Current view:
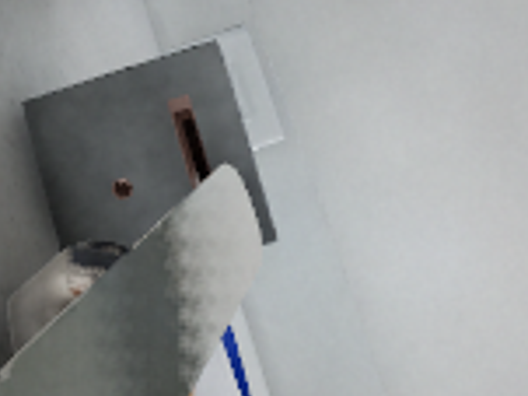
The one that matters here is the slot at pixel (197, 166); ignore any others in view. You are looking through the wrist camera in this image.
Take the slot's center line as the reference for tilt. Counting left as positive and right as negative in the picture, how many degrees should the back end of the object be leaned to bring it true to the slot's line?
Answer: -10°

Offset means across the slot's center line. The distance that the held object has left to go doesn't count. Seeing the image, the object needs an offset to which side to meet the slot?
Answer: The left

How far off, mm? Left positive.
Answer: -14.4 mm

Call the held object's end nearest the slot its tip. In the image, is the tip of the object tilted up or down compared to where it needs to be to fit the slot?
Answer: up

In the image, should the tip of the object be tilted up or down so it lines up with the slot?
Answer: down

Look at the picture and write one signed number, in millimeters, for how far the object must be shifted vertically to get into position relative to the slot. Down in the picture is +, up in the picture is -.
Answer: -10.1 mm

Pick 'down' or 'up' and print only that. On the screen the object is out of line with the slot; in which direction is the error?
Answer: down

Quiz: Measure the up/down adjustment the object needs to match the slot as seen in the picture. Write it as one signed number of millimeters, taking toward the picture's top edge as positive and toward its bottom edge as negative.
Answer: +10.1 mm
